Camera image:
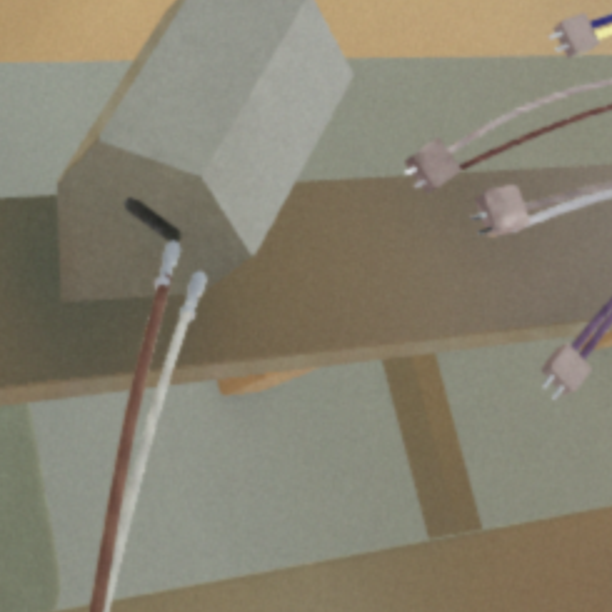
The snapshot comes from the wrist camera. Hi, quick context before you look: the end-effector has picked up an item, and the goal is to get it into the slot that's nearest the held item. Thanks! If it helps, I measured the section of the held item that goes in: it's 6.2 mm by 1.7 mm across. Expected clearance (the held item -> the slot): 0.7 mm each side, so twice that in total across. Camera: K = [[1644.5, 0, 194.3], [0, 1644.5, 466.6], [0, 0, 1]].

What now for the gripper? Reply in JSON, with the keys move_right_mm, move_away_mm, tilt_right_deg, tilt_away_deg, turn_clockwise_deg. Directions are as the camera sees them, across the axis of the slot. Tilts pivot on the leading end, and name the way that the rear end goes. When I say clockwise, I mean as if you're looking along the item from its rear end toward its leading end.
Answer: {"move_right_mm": -5.5, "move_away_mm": 2.7, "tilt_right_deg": -10, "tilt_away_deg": 17, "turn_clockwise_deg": -17}
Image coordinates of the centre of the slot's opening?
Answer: [152, 220]
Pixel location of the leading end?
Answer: [187, 258]
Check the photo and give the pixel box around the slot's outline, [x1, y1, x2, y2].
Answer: [123, 197, 182, 242]
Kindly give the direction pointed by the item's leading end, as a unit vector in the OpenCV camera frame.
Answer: [0.17, -0.73, 0.66]
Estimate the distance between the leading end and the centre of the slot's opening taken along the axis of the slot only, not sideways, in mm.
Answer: 4 mm
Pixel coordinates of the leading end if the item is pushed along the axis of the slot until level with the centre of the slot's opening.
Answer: [201, 233]
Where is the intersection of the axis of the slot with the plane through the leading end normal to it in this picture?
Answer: [138, 244]
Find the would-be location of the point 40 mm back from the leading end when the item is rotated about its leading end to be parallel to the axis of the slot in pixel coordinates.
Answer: [17, 555]
